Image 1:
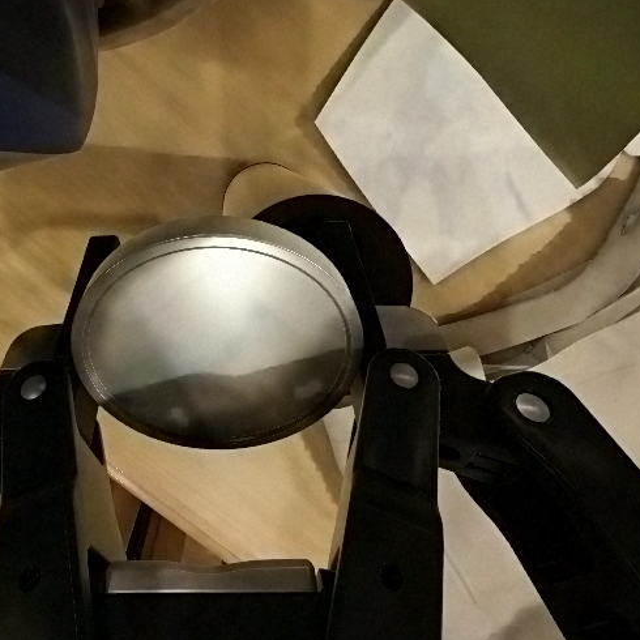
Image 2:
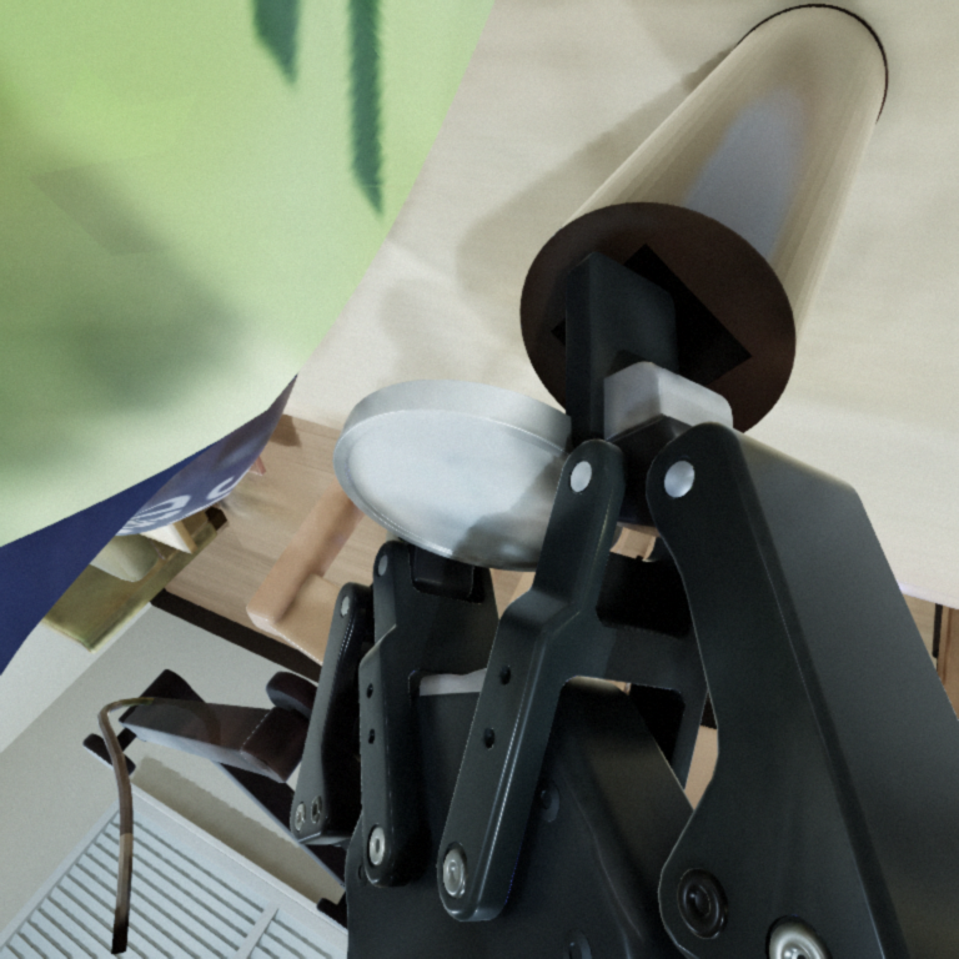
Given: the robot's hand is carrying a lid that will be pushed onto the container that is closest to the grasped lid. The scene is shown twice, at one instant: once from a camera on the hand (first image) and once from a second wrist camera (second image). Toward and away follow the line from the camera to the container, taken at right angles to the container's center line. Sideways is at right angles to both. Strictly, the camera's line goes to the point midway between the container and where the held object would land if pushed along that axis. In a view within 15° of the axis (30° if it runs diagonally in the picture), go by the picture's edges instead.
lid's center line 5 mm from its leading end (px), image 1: (217, 352)
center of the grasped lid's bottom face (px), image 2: (482, 474)
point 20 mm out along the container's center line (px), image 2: (608, 400)
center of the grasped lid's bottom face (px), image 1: (217, 334)
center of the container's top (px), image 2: (644, 343)

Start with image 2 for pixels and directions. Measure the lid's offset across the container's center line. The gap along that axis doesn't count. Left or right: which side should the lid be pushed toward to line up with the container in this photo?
right

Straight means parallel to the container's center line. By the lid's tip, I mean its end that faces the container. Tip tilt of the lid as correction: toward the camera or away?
As correction, the tip should be tilted 7° away from the camera.
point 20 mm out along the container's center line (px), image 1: (332, 320)
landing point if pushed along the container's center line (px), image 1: (220, 284)

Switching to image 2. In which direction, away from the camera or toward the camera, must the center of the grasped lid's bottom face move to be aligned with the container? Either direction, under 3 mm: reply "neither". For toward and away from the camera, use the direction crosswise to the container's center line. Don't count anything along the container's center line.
toward

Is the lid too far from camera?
Yes
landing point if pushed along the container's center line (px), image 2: (547, 387)
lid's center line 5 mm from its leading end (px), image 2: (476, 496)
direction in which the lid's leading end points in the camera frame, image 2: [0.24, -0.83, 0.51]
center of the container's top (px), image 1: (314, 290)

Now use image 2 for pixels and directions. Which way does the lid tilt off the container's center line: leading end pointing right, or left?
left

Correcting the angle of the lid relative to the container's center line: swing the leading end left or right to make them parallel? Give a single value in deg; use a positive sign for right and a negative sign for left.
17

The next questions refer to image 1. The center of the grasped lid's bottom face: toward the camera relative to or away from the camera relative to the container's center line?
toward

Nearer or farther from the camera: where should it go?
farther
